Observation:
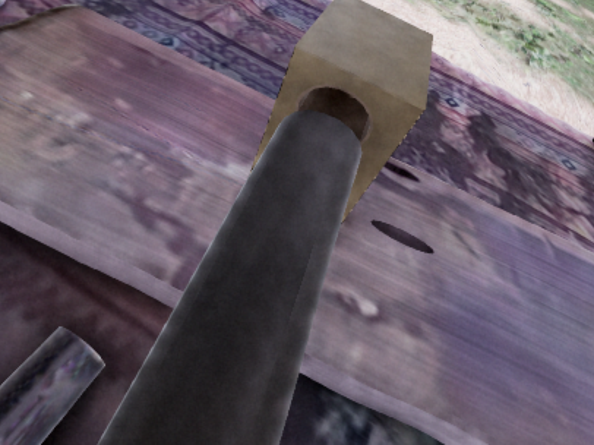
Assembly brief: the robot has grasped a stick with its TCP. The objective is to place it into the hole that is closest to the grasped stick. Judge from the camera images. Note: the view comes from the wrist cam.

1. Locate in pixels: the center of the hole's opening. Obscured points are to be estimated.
[332, 118]
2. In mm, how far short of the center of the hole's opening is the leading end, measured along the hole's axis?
24.2 mm
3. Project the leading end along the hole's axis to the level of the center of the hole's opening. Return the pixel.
[341, 94]
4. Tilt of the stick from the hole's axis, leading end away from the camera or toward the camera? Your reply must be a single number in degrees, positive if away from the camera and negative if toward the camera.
-5
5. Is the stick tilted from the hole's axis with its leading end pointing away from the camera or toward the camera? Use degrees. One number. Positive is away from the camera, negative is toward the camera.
-5
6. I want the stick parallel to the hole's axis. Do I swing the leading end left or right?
right
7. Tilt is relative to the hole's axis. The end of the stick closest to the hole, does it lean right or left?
It leans left.
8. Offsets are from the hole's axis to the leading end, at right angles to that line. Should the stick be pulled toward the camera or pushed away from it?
pushed
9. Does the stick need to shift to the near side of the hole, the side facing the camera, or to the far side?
far
